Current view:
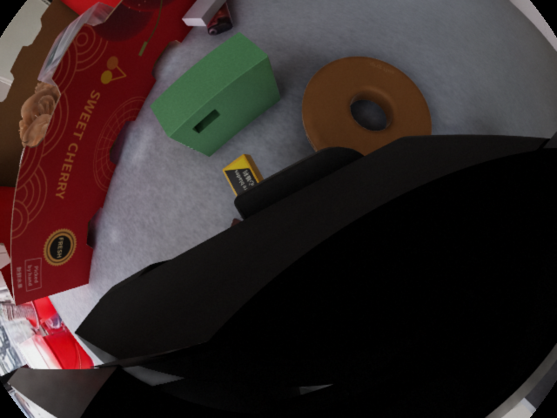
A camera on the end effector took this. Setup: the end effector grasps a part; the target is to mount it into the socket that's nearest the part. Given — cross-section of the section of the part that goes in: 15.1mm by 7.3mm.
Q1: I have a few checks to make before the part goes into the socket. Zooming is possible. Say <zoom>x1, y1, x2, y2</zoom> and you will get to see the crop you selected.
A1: <zoom>150, 100, 280, 230</zoom>
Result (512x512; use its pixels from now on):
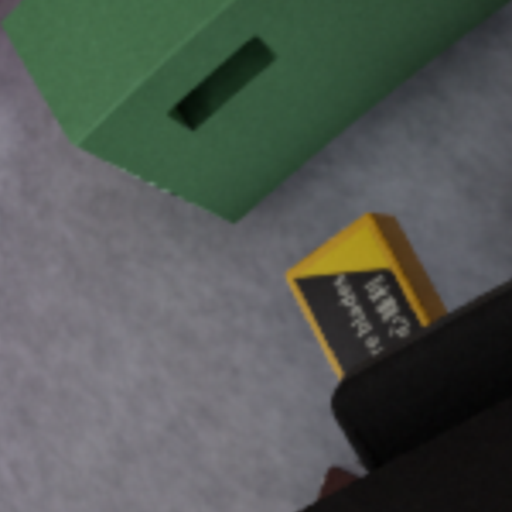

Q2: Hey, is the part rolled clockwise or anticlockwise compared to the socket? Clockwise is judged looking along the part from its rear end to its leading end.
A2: Anticlockwise

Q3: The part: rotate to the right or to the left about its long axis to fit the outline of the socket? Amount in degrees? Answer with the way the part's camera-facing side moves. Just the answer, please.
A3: Right, 14°

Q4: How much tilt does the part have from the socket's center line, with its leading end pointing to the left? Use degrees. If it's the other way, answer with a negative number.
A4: -8

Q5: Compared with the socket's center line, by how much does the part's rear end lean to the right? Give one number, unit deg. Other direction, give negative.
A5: -8

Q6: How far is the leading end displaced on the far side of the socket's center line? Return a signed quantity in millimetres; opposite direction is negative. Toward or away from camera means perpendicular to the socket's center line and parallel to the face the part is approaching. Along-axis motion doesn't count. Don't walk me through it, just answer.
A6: +4.7

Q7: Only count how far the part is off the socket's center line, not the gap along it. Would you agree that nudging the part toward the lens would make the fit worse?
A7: No

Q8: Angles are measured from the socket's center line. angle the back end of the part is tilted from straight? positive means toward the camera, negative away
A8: -4°

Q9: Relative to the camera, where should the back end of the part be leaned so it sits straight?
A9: Toward the camera

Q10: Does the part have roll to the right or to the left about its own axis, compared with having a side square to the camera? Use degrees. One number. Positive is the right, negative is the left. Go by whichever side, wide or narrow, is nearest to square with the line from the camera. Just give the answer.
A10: -25
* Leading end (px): (338, 242)
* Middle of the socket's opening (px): (222, 84)
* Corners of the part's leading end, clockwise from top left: (281, 273), (369, 209), (394, 212), (310, 273)
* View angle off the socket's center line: 57°
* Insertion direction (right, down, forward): [-0.61, -0.79, 0.08]
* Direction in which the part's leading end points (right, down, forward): [-0.48, -0.87, 0.01]
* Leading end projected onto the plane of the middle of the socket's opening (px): (231, 100)
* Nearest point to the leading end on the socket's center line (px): (332, 230)
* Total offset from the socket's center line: 4.7 mm
